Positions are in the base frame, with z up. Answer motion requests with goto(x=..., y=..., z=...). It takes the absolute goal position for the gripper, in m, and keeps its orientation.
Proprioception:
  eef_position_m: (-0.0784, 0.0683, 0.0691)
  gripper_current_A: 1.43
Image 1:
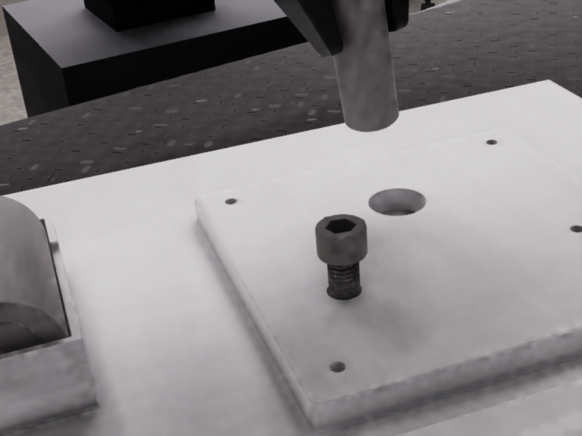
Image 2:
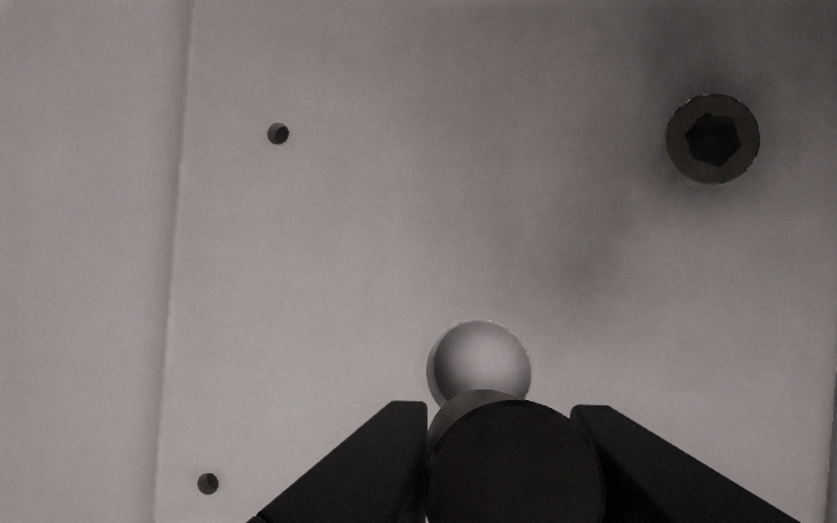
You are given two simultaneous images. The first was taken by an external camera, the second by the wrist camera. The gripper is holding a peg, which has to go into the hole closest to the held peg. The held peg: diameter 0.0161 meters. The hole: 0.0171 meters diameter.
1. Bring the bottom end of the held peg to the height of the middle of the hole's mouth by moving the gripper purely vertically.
goto(x=-0.0784, y=0.0683, z=0.0438)
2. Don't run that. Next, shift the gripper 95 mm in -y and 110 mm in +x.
goto(x=0.0316, y=-0.0267, z=0.0691)
